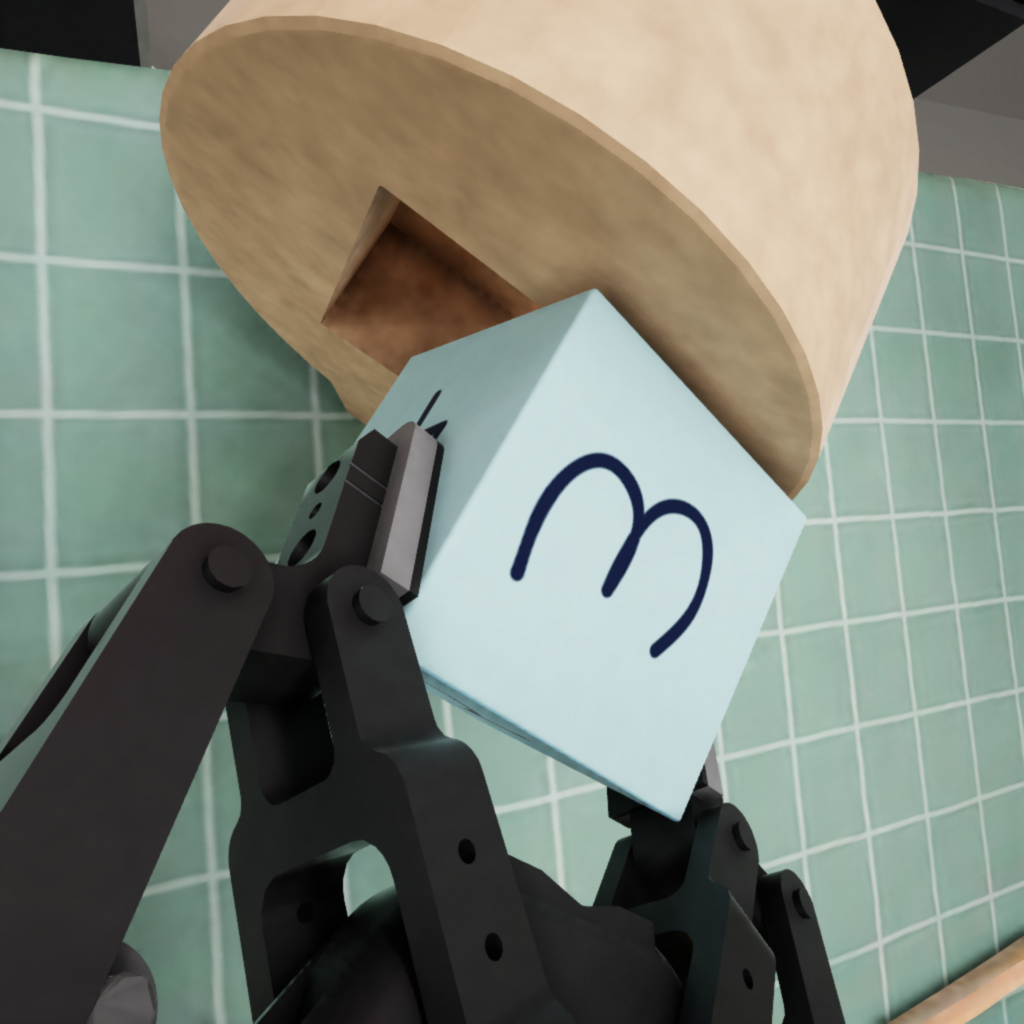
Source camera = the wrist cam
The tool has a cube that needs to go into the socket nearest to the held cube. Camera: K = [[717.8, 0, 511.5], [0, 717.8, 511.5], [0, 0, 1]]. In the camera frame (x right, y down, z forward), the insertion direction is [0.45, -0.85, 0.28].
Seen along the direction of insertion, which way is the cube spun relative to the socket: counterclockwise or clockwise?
It's spun clockwise.
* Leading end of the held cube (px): (593, 429)
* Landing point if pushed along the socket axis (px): (600, 417)
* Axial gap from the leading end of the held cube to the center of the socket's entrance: 3.4 mm
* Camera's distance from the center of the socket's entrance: 17.1 cm
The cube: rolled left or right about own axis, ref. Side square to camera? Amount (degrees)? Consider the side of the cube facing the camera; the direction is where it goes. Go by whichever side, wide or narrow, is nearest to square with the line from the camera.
Right, 32°
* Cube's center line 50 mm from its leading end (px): (487, 625)
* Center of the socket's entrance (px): (474, 360)
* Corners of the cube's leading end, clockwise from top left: (411, 355), (596, 284), (809, 517), (592, 511)
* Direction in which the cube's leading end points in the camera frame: [0.47, -0.83, 0.29]
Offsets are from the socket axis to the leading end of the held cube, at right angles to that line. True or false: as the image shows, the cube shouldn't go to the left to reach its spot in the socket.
False
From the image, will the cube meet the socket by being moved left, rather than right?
Yes
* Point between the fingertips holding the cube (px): (533, 564)
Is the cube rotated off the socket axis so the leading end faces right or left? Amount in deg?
Right, 1°
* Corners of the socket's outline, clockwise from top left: (379, 184), (675, 409), (530, 465), (320, 323)
